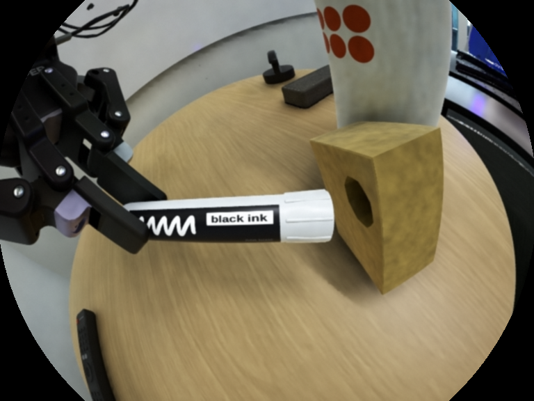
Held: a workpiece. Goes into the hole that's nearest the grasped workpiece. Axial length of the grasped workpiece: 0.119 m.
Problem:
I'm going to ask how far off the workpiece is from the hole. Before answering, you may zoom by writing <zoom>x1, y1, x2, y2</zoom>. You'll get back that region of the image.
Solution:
<zoom>130, 71, 460, 401</zoom>
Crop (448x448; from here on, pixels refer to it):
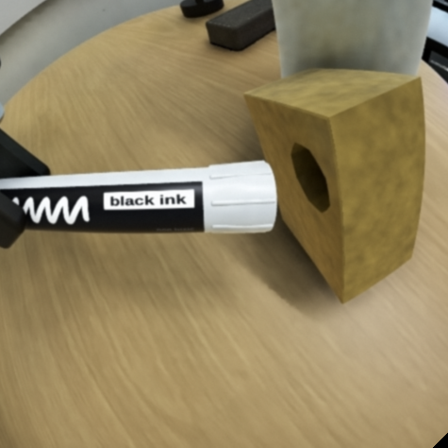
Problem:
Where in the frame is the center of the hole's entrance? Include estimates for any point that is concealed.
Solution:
(309, 178)
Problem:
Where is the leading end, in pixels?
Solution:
(267, 196)
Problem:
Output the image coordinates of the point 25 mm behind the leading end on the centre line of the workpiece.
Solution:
(177, 201)
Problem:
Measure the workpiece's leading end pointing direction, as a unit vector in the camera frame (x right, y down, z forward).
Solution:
[1.00, -0.04, -0.07]
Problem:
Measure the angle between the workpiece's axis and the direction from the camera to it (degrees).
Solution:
76°
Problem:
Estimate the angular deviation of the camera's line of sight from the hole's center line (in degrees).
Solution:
70°
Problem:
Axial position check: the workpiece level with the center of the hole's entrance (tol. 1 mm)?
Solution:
No
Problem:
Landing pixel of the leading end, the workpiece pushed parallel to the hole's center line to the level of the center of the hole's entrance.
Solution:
(316, 173)
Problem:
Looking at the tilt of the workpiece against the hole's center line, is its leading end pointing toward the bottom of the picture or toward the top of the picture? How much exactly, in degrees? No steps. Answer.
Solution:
Down, 20°
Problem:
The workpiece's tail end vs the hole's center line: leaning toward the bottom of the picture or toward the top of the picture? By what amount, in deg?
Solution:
Up, 20°
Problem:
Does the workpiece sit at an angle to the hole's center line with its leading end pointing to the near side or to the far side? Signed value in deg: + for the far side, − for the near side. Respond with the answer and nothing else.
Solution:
5
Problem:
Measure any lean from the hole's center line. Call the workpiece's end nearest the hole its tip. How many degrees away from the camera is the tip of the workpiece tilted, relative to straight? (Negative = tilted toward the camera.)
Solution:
5°
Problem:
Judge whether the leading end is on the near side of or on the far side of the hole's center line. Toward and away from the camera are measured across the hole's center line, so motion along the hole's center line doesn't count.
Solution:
Near side
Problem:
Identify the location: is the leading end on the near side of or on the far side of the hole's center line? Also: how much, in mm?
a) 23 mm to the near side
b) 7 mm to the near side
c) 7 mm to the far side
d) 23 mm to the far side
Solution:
b
